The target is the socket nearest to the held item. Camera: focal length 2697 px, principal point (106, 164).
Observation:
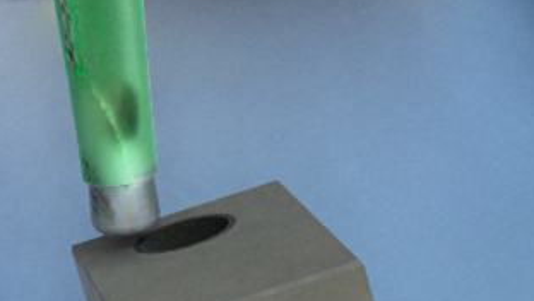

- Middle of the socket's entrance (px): (185, 233)
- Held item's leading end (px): (126, 228)
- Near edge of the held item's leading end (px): (129, 239)
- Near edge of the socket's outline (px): (189, 245)
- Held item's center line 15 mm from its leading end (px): (113, 125)
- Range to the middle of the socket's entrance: 37.1 cm
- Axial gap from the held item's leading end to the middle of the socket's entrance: 2.5 mm
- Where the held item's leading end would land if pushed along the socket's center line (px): (131, 245)
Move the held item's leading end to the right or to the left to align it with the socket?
Right
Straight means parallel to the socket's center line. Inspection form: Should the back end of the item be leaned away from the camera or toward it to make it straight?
The back end should be leaned 4° away from the camera.
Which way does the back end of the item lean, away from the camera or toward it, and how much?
Toward the camera, 4 degrees.
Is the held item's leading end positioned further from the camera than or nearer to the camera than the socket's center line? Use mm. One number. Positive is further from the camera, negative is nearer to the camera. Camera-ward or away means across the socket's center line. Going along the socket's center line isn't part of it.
1.6
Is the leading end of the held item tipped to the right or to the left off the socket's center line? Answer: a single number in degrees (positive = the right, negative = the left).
-9
